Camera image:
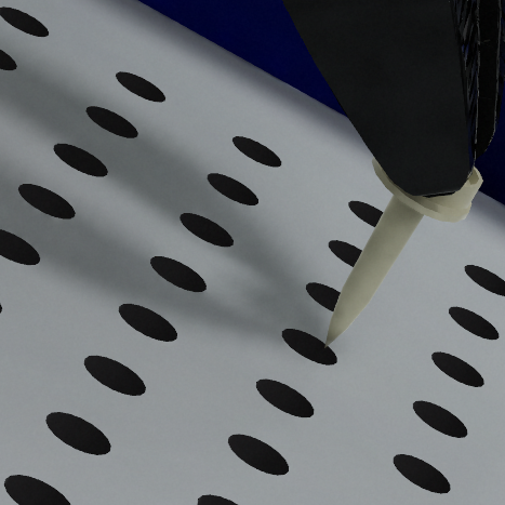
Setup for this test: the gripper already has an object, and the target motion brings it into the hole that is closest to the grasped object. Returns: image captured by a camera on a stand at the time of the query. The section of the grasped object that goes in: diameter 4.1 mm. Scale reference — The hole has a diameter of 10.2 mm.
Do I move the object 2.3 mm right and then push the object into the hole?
Not yet. That move goes the wrong way. Shift the object 2.3 mm left. Then guide it straight in.
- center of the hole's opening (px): (309, 346)
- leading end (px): (324, 348)
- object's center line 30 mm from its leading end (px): (412, 198)
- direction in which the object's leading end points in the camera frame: [-0.47, 0.80, 0.38]

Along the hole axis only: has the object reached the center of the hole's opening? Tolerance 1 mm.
yes
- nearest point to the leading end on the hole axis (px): (310, 345)
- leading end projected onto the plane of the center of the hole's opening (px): (323, 350)
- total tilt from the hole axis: 0.9 degrees
